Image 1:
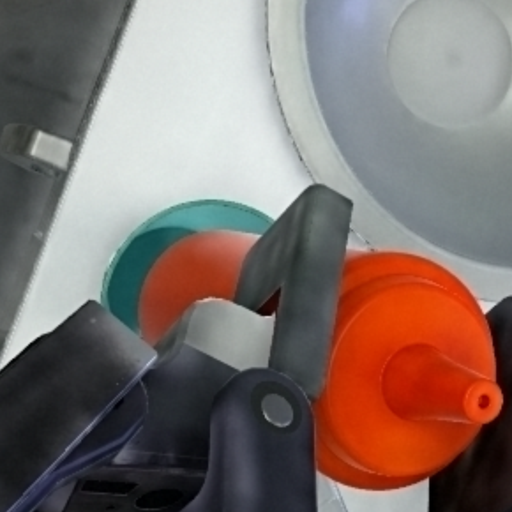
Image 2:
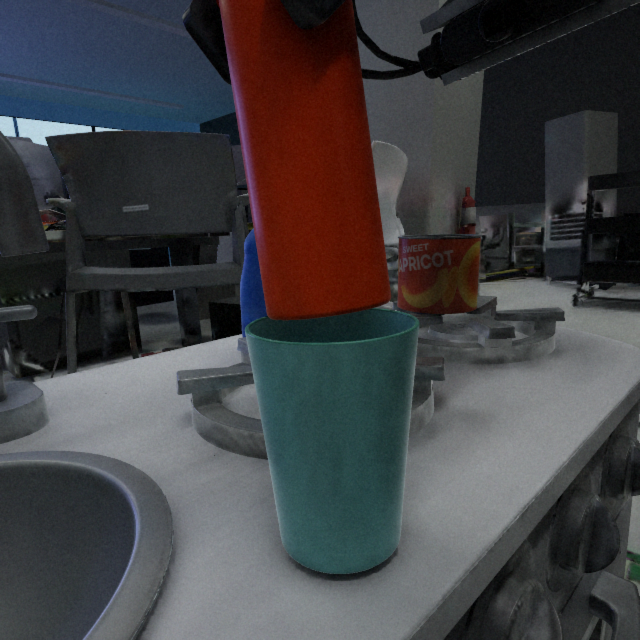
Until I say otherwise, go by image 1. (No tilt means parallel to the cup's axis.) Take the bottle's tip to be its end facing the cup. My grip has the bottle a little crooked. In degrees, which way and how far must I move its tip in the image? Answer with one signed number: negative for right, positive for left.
-7°
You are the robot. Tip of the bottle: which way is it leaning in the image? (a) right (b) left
b
